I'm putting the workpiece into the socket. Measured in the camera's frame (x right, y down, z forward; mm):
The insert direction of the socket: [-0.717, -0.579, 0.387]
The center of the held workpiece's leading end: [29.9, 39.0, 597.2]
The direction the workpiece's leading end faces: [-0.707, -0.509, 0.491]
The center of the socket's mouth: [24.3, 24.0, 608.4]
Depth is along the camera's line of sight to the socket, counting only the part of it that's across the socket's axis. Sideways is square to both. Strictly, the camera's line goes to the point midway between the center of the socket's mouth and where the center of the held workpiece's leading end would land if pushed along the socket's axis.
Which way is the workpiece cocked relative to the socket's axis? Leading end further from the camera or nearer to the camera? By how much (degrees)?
7° further

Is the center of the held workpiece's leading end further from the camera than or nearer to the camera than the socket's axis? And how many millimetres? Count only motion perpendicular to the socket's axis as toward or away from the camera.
4.9 mm nearer

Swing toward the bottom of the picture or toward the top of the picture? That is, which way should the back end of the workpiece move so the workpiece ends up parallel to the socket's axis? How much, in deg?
3° down

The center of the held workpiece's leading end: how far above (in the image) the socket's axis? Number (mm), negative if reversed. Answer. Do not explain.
-8.2
